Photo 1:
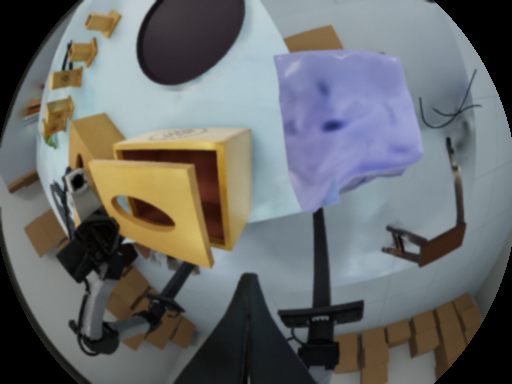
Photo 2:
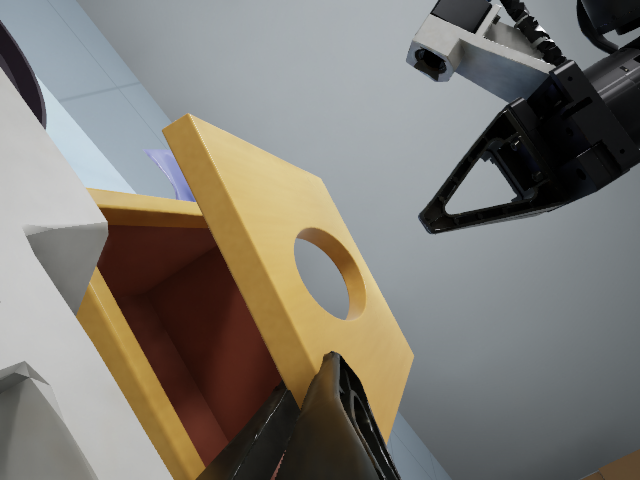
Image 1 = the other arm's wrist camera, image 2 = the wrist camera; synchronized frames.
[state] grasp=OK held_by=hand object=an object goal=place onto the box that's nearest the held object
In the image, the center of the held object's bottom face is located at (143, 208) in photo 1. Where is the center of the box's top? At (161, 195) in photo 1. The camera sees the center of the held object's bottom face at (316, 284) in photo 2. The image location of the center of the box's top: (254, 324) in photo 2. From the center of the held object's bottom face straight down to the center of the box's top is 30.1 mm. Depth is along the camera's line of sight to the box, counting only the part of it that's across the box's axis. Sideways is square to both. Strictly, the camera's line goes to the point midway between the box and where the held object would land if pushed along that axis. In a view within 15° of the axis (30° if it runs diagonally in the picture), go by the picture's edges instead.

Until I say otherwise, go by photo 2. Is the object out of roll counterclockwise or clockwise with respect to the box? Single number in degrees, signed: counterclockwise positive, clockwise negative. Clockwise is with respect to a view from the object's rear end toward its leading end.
0
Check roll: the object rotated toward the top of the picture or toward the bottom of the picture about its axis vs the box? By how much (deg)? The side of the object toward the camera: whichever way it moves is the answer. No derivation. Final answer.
0 deg
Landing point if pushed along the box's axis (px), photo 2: (254, 323)
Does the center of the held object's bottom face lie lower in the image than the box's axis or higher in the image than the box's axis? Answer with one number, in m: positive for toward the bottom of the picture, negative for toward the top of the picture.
-0.0003
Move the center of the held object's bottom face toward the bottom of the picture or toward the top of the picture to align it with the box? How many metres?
Down, 0.0003 m
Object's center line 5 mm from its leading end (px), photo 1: (140, 211)
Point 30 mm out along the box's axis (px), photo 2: (317, 285)
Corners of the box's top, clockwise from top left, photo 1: (111, 144), (224, 141), (231, 252), (133, 223)
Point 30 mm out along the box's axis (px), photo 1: (143, 209)
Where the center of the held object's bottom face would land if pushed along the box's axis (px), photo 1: (161, 195)
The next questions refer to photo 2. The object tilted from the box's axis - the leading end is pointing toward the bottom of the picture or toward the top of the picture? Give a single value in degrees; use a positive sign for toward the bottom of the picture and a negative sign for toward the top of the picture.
-4
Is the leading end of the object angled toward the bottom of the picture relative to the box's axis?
No
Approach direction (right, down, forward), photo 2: [-0.82, 0.53, 0.21]
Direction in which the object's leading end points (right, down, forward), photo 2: [-0.86, 0.47, 0.21]
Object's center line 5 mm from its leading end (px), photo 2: (328, 278)
